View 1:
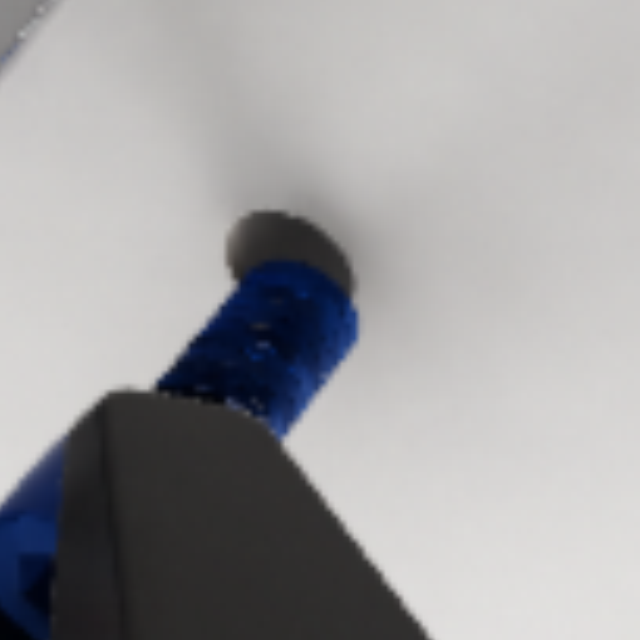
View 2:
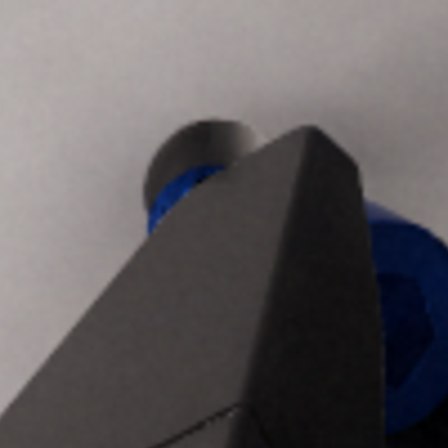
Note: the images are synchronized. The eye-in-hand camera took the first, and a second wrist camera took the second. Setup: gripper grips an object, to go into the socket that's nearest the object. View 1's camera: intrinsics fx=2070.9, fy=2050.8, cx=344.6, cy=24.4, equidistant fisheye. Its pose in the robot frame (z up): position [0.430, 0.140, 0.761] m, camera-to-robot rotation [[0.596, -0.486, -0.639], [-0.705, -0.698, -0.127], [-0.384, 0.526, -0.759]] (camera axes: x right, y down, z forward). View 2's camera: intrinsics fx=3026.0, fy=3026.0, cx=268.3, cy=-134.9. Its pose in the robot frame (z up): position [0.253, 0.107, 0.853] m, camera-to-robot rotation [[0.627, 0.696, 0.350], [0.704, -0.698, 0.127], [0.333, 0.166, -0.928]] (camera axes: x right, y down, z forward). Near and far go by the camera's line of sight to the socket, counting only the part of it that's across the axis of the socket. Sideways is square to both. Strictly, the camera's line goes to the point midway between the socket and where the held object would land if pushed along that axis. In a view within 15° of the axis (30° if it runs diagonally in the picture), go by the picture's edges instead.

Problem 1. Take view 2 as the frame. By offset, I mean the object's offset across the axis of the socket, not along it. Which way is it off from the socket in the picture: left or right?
Left
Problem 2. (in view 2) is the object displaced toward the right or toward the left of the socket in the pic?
toward the left
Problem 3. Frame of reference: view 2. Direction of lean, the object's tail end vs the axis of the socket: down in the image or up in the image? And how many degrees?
Up, 3°
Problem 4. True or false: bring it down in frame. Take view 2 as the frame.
False
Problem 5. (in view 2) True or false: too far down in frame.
True
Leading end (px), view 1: (302, 307)
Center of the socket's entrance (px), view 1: (287, 268)
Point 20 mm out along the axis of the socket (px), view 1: (148, 476)
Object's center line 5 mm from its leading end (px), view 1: (265, 354)
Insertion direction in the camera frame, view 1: [0.38, -0.53, 0.76]
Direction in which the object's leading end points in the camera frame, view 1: [0.44, -0.49, 0.75]
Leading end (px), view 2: (204, 223)
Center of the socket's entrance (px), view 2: (212, 187)
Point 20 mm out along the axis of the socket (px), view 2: (317, 275)
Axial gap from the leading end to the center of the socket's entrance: 0.2 cm
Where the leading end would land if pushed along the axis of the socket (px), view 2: (194, 214)
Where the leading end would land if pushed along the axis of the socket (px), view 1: (315, 287)
